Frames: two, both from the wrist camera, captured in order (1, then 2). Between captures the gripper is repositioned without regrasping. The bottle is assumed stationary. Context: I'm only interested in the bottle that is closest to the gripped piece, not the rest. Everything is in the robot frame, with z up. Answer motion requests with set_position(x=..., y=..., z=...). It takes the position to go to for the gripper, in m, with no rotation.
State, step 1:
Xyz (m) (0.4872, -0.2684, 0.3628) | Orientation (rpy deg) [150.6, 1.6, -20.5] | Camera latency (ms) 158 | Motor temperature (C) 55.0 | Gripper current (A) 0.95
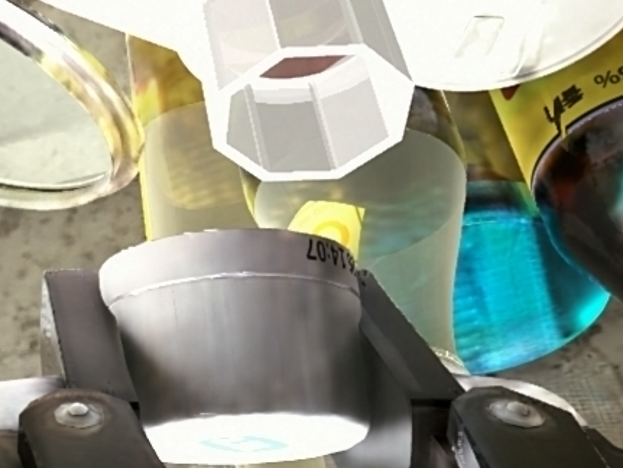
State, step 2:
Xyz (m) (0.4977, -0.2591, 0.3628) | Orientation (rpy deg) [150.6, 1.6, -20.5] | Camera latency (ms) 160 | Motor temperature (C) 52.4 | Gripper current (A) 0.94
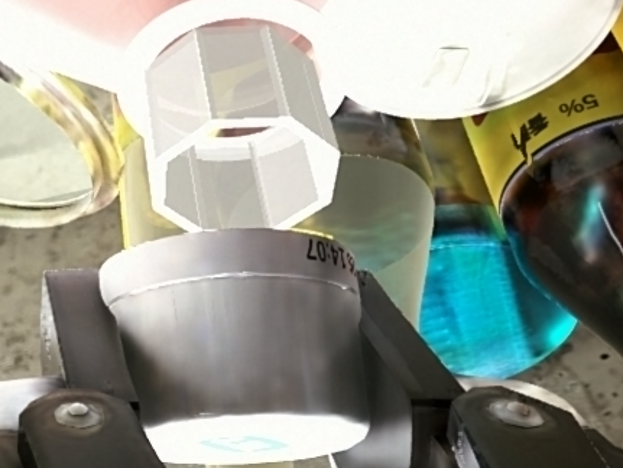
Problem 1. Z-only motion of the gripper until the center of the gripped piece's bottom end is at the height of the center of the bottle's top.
set_position(x=0.4977, y=-0.2591, z=0.3492)
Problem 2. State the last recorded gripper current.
0.94 A
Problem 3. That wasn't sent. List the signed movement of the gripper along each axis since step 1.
(0.0105, 0.0093, 0.0000)
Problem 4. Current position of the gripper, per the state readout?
(0.4977, -0.2591, 0.3628)
